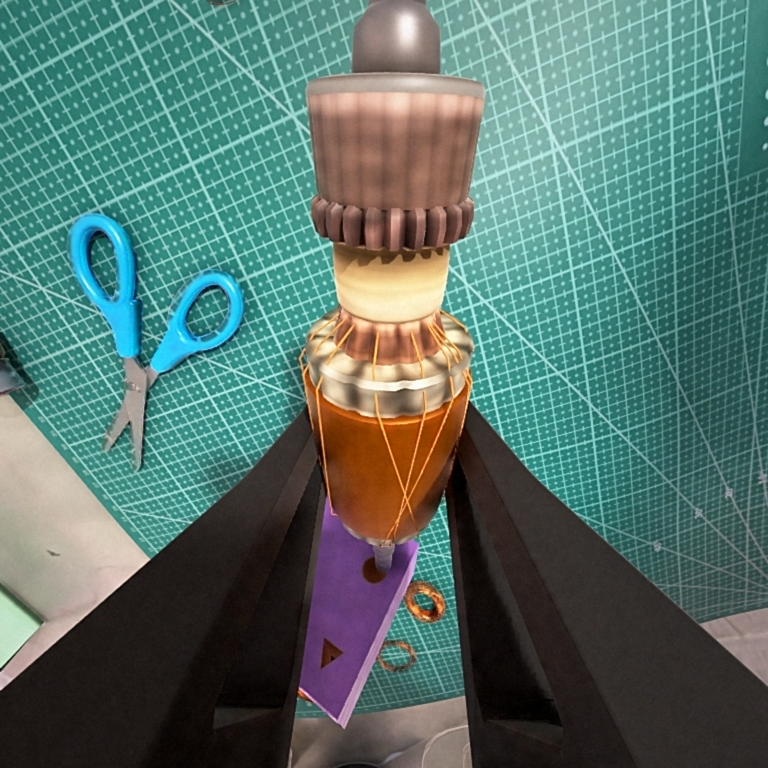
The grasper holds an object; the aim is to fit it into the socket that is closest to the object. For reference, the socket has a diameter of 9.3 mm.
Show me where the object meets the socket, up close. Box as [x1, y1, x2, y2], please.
[330, 500, 430, 600]
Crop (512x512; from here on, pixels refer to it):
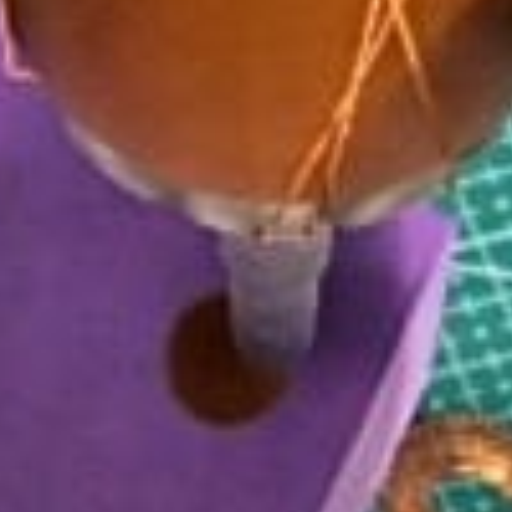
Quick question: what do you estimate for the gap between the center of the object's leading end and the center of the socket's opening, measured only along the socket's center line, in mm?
1
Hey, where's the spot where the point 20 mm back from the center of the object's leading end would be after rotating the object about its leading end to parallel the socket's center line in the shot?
(277, 216)
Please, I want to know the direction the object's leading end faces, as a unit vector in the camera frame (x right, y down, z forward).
[-0.01, 0.77, 0.64]
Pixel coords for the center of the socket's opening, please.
(226, 357)
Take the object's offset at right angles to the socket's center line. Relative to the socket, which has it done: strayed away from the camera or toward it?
away
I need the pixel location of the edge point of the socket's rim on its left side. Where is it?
(167, 356)
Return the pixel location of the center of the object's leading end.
(273, 330)
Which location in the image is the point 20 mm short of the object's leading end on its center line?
(276, 221)
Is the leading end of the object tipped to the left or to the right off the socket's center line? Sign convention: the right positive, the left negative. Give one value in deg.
0
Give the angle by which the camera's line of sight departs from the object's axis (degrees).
20
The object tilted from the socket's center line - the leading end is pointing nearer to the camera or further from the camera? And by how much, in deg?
1 degree further
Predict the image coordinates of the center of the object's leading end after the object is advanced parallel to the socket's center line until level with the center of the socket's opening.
(273, 333)
